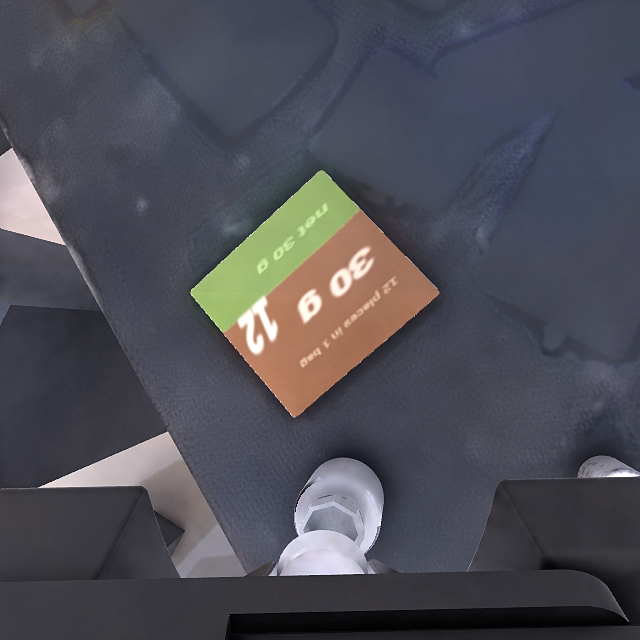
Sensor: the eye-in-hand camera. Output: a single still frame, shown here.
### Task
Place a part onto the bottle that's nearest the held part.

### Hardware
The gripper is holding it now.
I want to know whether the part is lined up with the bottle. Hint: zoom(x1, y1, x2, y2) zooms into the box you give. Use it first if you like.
zoom(230, 440, 420, 630)
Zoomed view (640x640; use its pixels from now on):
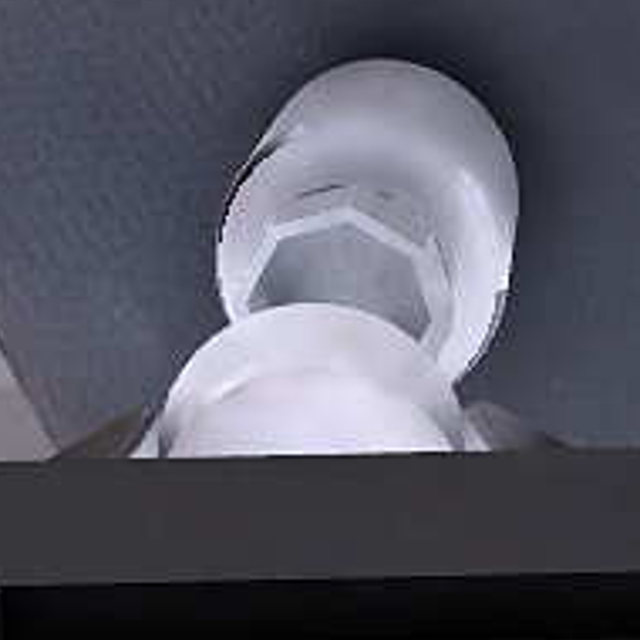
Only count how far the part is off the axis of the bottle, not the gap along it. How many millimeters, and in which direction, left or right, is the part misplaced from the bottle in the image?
1.0 mm, right
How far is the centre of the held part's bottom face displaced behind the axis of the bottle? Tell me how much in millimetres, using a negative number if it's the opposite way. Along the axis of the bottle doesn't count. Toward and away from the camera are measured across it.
+2.9
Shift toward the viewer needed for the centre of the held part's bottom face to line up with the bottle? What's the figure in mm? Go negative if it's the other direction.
+2.9
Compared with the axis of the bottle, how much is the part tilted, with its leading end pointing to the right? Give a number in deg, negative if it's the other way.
-11
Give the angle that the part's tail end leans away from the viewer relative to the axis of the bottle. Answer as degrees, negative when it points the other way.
+5
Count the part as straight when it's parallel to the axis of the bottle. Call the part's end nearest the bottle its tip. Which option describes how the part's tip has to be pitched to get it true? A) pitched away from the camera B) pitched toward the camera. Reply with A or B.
A
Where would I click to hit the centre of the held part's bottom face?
(312, 438)
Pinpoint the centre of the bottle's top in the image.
(340, 317)
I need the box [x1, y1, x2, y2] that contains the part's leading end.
[162, 295, 462, 579]
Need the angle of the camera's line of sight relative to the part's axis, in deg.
33°
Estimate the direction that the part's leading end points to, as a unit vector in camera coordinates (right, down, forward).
[0.00, -0.12, 0.99]
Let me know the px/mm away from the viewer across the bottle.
9.9
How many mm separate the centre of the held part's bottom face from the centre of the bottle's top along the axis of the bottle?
19.4 mm
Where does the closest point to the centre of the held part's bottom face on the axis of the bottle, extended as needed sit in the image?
(311, 403)
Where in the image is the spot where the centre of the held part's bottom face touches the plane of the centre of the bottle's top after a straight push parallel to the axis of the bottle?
(340, 348)
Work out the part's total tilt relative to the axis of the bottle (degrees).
12°
